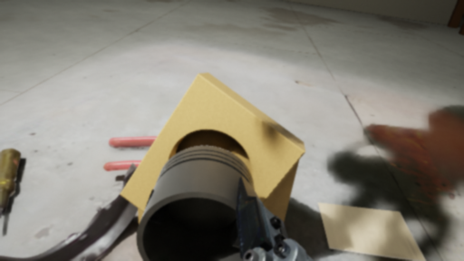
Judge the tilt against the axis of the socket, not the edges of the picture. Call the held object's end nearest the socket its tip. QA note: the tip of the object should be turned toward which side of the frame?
Right
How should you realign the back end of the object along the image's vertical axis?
Tilt it up
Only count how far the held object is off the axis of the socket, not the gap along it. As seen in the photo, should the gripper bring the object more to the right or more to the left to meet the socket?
It should bring it more to the left.
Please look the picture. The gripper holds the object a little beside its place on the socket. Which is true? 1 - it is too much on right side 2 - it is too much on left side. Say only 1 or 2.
1
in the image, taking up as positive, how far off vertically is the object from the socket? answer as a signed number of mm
-1.8 mm
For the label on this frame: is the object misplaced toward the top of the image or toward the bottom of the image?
Bottom
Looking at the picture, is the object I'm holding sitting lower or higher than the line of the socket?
lower
